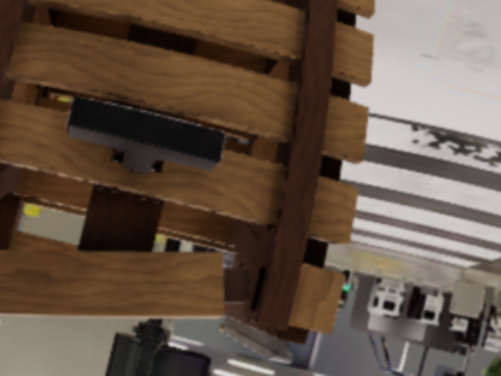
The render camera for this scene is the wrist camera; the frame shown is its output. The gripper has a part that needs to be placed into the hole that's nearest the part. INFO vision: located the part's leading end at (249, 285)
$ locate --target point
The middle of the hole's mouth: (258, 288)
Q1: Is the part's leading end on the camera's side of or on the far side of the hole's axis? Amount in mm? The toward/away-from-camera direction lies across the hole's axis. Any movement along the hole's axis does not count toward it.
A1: Hard to tell from this view: somewhere between 3.0 mm to the camera's side and 7.0 mm to the far side. A closer look or another angle would help.

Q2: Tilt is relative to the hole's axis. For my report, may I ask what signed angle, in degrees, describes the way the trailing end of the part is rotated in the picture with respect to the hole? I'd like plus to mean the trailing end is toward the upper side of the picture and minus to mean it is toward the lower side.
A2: -13°

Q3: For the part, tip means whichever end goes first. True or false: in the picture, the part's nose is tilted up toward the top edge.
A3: True

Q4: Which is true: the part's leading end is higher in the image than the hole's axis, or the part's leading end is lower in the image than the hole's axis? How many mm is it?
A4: Higher, 0.3 mm

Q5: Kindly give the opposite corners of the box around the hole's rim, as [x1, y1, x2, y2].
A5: [251, 268, 265, 309]

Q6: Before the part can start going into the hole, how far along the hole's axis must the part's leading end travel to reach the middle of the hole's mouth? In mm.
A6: 3.6 mm

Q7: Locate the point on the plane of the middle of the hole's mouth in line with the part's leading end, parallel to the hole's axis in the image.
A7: (258, 287)
